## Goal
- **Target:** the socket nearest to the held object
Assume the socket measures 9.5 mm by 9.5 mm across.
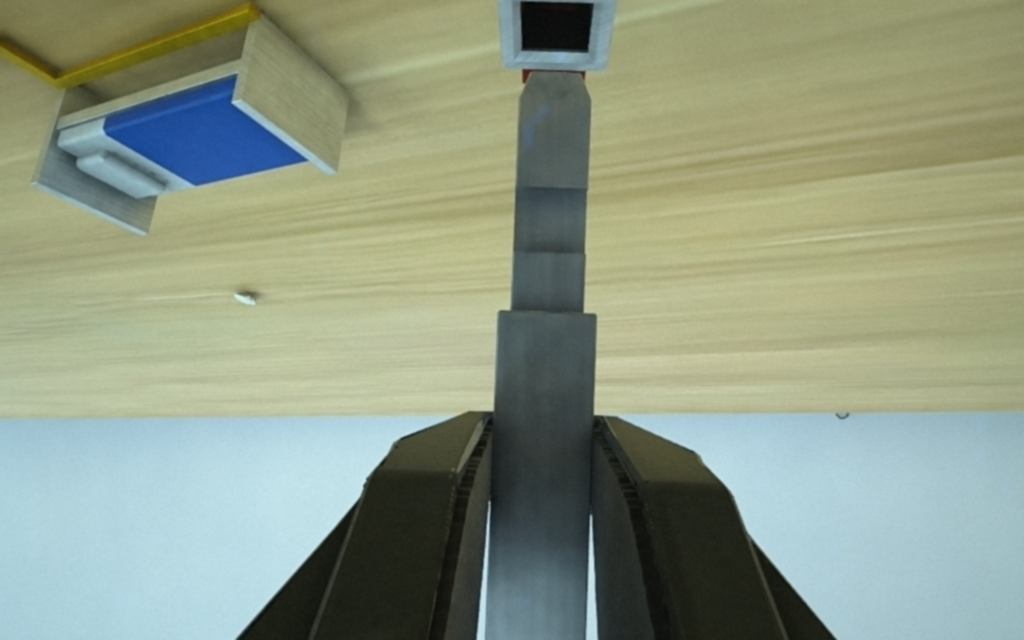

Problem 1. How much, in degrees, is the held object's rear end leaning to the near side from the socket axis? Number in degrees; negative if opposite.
-16
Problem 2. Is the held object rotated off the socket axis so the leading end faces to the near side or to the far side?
Near side
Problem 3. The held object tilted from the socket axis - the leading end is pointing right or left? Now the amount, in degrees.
Left, 1°
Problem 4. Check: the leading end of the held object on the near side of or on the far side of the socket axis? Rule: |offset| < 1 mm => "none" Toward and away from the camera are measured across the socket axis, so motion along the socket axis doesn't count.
none
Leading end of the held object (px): x=554, y=80
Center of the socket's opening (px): x=555, y=33
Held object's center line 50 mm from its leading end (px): x=540, y=467
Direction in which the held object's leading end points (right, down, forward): [0.04, -1.00, 0.03]
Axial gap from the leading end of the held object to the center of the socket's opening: 7 mm
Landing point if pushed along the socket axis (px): x=557, y=34
